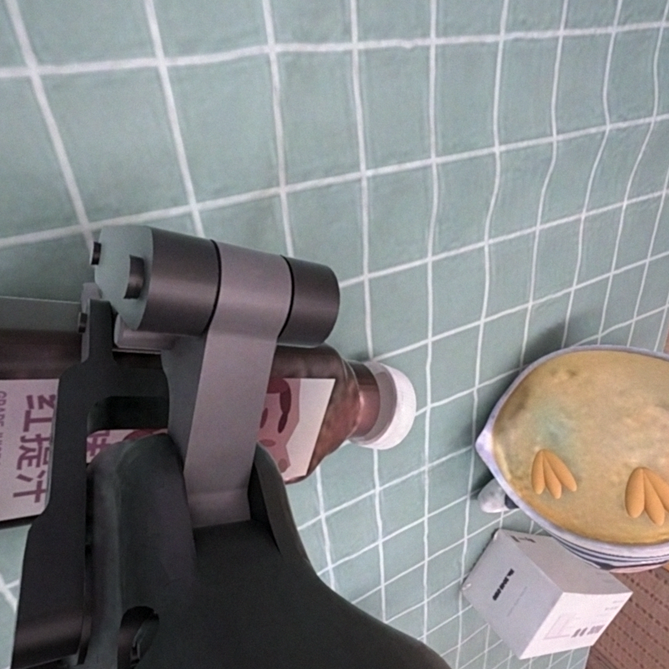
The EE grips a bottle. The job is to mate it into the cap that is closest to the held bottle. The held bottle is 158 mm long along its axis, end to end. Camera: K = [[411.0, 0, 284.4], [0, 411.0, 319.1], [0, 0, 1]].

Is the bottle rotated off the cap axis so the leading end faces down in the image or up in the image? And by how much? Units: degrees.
Up, 13.1 degrees

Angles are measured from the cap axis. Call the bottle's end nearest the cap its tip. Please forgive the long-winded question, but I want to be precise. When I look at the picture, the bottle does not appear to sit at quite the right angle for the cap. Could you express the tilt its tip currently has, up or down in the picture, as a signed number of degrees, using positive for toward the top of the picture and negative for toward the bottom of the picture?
+13.1°

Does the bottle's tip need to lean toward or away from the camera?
It needs to lean toward the camera.

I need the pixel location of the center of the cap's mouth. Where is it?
(364, 402)

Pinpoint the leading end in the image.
(352, 398)

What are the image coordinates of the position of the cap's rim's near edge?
(392, 410)

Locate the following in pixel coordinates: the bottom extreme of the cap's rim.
(354, 440)

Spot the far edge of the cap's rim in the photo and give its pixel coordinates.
(340, 395)

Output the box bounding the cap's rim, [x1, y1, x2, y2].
[339, 365, 394, 441]

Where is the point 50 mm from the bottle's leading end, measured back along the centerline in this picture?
(261, 401)

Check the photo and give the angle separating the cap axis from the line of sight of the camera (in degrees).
46.7 degrees

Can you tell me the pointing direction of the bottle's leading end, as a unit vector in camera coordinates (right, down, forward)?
[0.83, 0.08, 0.56]

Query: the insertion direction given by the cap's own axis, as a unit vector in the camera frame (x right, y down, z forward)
[0.81, 0.31, 0.49]

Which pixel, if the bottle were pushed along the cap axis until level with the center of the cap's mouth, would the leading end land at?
(364, 402)
